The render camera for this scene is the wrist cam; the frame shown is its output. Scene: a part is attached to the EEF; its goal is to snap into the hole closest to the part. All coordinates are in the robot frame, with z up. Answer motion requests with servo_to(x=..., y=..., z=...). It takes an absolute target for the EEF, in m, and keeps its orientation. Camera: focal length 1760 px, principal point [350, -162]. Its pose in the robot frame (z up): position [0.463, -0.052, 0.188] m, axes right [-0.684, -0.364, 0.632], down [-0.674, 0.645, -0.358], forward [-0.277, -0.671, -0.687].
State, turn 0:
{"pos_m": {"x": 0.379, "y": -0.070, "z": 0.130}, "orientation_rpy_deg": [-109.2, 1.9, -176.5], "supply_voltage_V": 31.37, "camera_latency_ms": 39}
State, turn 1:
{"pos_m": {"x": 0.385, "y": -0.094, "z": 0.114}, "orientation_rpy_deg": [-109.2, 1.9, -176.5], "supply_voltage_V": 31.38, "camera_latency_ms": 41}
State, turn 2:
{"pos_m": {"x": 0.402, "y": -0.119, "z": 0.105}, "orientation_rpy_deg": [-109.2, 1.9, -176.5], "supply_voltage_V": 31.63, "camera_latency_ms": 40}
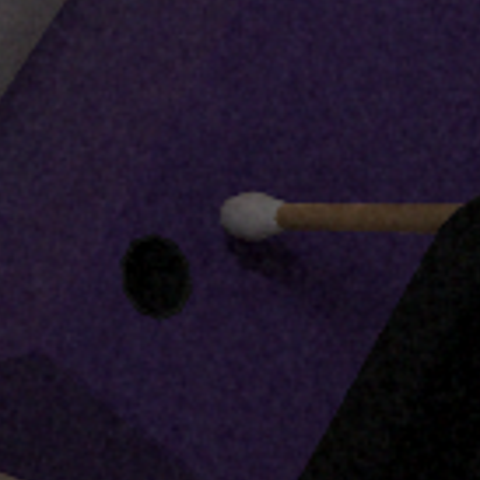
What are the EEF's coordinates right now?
{"x": 0.402, "y": -0.119, "z": 0.105}
